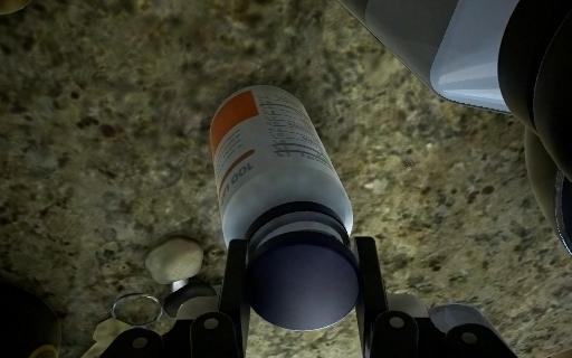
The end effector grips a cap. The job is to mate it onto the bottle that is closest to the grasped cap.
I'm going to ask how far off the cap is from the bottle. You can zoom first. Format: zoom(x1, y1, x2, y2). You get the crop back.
zoom(220, 180, 390, 350)
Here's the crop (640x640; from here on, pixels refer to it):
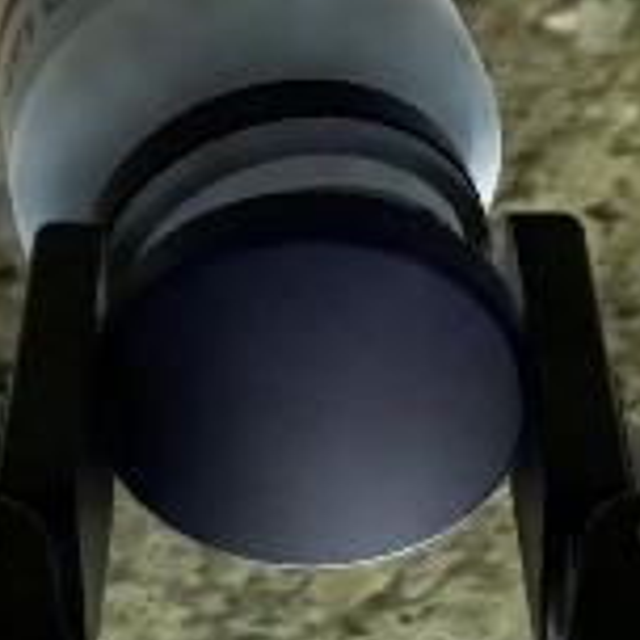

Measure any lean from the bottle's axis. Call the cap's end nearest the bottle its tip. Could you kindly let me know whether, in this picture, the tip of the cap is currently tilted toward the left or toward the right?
The tip is tilted toward the right.

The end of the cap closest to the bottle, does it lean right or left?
It leans right.

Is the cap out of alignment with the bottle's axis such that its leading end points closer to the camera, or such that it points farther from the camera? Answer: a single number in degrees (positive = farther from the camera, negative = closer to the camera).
+6

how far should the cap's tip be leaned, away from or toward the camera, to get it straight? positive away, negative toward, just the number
-6°

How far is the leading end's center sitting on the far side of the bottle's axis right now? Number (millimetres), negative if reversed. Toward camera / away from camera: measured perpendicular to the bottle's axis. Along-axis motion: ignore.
0.0

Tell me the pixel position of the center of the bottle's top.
(307, 327)

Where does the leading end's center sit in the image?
(310, 363)

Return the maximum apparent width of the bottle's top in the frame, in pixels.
362 px

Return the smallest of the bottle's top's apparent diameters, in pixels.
262 px

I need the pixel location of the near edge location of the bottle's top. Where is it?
(266, 193)

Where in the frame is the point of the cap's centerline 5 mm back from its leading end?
(311, 401)

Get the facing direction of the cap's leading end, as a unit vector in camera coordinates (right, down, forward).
[0.01, -0.50, 0.86]

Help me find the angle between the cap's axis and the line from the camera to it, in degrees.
40 deg

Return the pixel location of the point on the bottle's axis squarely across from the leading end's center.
(317, 361)
